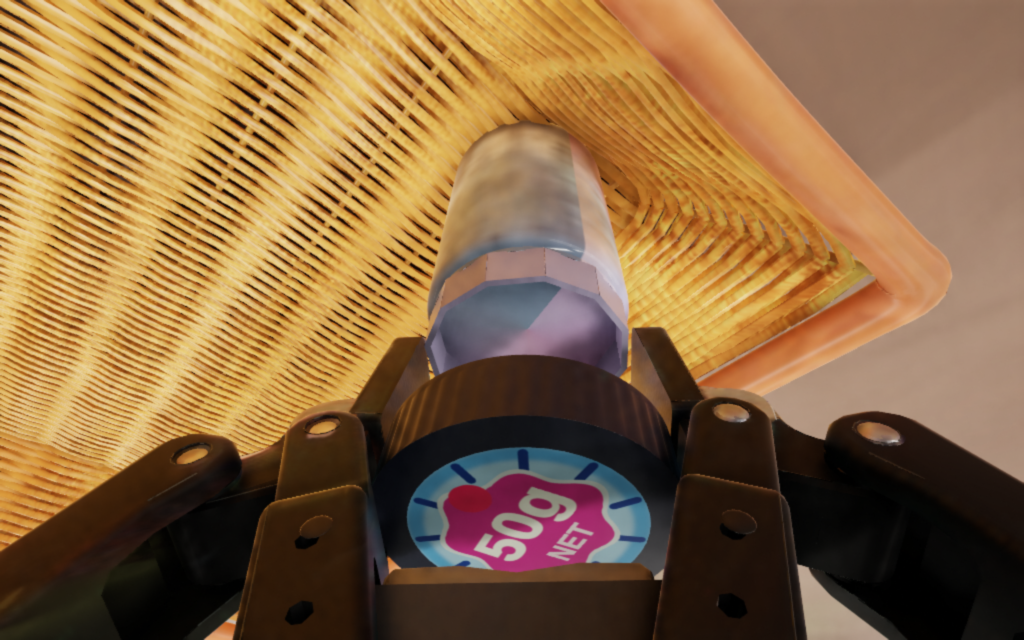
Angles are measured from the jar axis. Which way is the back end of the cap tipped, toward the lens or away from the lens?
Toward the lens
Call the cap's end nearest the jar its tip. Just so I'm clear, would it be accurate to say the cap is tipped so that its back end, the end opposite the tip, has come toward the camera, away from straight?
Yes
